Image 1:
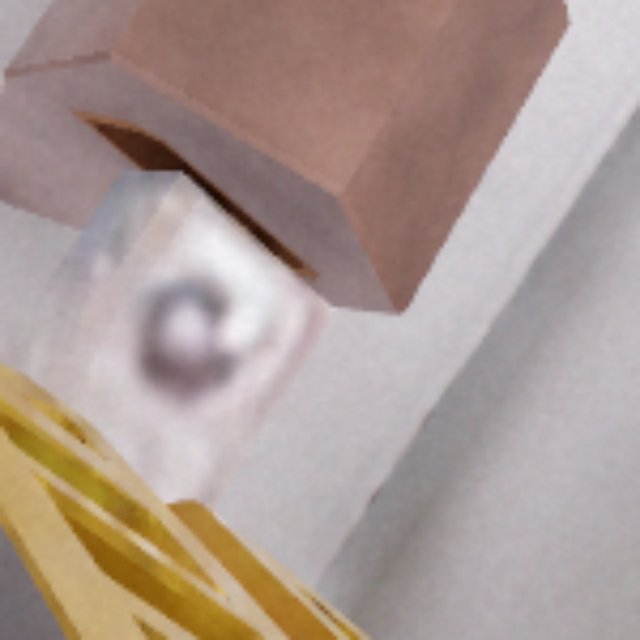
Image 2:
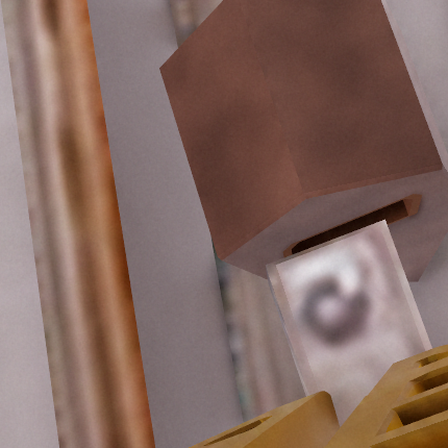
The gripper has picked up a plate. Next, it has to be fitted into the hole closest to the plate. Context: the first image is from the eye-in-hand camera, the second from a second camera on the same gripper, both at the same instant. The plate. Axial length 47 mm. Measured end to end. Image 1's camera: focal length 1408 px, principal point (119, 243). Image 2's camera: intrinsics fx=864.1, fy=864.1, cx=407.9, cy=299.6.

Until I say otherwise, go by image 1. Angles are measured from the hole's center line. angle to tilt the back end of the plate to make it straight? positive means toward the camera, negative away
+2°
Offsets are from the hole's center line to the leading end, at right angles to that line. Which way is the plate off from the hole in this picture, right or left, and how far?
Right, 4 mm
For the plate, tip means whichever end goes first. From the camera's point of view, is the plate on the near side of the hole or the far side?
The near side.
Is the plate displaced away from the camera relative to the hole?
No
